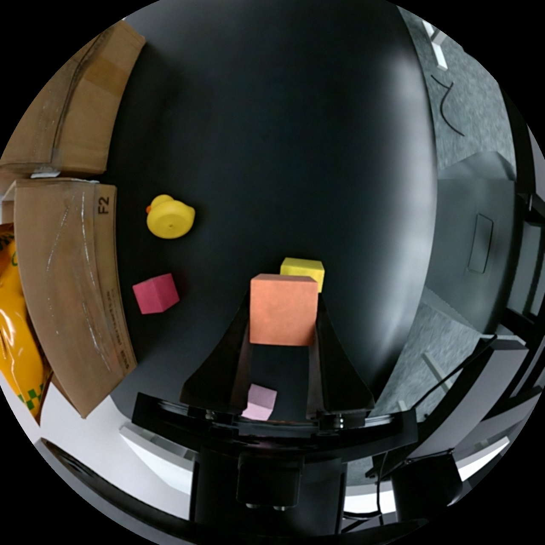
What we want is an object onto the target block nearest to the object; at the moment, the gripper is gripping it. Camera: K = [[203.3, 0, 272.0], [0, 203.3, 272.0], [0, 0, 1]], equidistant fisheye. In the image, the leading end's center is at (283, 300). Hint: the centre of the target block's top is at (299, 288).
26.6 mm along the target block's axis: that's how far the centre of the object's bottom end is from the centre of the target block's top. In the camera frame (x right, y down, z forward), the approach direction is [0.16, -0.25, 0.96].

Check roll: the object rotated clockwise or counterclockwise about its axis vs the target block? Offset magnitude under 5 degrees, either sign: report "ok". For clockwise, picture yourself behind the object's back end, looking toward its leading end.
ok
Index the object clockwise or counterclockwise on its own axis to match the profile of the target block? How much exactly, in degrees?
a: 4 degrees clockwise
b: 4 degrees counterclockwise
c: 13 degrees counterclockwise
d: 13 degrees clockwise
a
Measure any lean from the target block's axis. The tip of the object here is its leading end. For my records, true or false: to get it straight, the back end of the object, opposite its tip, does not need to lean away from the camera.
False
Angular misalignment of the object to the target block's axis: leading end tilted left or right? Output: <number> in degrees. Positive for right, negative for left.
-4
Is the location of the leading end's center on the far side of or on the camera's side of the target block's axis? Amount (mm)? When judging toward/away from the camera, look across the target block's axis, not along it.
1.8 mm to the far side
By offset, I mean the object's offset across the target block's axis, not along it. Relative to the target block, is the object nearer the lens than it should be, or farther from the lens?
Farther
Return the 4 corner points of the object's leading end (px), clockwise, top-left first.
(259, 273), (310, 275), (307, 325), (258, 323)
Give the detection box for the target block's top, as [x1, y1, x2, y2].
[276, 264, 324, 310]
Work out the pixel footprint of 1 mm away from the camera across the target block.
1.2
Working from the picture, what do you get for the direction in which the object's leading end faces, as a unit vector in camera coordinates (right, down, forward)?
[0.06, -0.08, 1.00]
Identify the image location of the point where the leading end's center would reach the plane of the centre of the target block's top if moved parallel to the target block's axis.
(287, 288)
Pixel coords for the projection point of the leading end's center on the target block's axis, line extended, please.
(298, 300)
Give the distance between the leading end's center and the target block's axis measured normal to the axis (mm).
9.8
